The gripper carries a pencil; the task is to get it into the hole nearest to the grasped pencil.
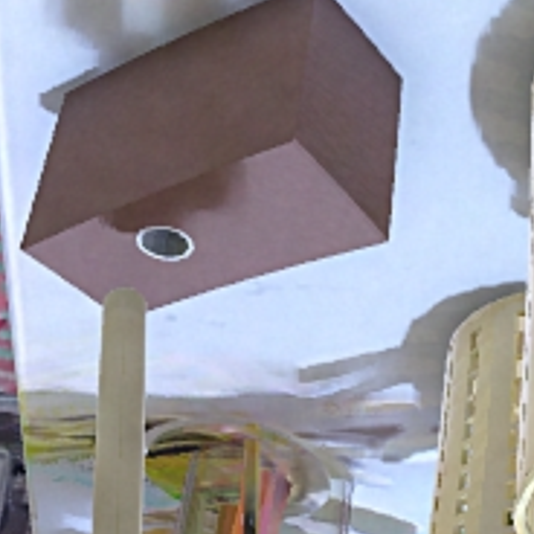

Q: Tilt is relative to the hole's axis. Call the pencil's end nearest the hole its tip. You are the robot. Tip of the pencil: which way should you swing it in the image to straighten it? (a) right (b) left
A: a

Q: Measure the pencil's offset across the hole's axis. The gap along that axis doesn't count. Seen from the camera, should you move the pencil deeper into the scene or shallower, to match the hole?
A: Deeper

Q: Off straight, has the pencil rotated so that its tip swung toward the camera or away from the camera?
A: Away from the camera

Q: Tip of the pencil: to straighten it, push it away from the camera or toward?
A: Toward

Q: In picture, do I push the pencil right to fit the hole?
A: Yes

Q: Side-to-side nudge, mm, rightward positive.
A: 5 mm

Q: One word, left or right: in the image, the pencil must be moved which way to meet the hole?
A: right
